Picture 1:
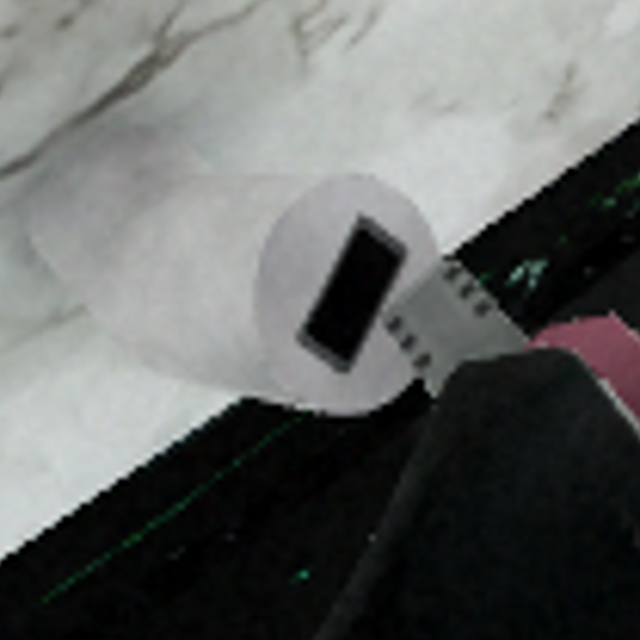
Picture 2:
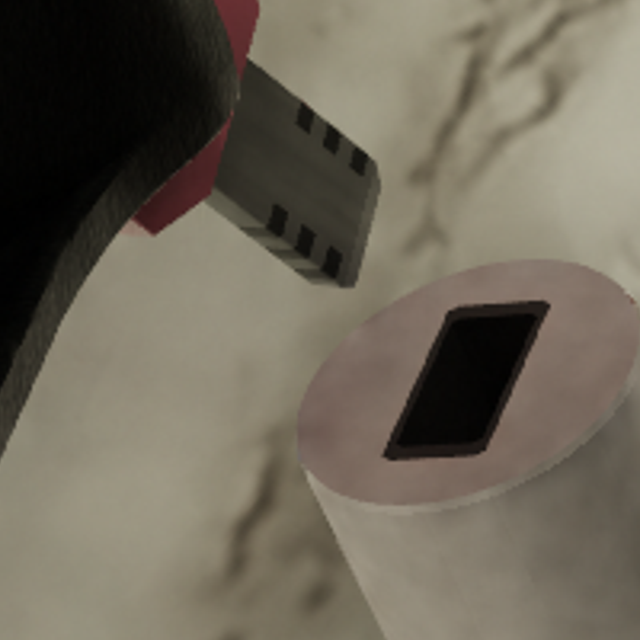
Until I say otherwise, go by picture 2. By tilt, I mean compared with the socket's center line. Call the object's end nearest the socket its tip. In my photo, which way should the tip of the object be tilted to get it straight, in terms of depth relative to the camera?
Toward the camera

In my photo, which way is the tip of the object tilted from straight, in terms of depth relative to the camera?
Away from the camera

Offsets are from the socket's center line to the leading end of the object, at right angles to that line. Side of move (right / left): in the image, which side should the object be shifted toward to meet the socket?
Right

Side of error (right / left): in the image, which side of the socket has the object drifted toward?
Left

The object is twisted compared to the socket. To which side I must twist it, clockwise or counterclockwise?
Counterclockwise

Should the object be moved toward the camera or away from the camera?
toward the camera

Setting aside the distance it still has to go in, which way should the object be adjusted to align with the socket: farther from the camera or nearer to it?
Nearer

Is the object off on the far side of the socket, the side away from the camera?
Yes

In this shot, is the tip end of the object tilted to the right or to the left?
It's tilted to the right.
